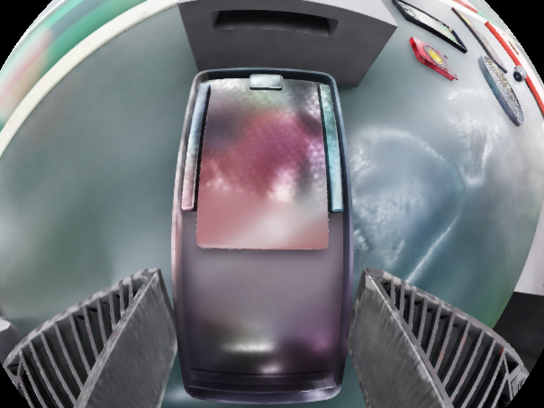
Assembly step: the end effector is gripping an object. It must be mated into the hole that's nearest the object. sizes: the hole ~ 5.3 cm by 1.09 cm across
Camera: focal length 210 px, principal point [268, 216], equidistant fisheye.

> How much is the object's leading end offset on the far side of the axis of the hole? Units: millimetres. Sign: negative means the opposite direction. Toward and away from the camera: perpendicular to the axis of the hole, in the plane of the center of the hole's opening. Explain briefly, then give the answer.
Leading end at [264, 74], hole at [274, 20]
Gap along the axis ≈ 29.0 mm
Pushed straight in, it lands at [266, 32]
Its miss has a component of 12.3 px away from the camera
Scale that way ≈ 1.71 px/mm
Offset = 12.3 / 1.71 = 7.2 mm
Answer: 7.2
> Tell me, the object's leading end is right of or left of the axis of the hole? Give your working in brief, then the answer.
Leading end at [264, 74], hole at [274, 20]
Gap along the axis ≈ 29.0 mm
Pushed straight in, it lands at [266, 32]
Its miss has a component of 7.8 px left
Scale that way ≈ 2.35 px/mm
Offset = 7.8 / 2.35 = 3.3 mm
Answer: Left
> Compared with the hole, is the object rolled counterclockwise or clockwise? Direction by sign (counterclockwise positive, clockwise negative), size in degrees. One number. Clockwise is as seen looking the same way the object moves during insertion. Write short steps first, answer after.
Across its leading end, its midline runs from [201, 77] to [328, 79]
Matched to the hole, that would run from [200, 76] to [327, 81]
So it's rolled about 2° counterclockwise
Answer: 2
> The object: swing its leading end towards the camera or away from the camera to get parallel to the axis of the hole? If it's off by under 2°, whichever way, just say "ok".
ok
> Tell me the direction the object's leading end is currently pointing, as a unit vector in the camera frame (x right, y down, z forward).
[0.01, -0.99, 0.12]
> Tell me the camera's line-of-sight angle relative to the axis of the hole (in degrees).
31
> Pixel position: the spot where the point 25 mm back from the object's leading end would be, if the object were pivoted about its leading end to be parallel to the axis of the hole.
[262, 131]
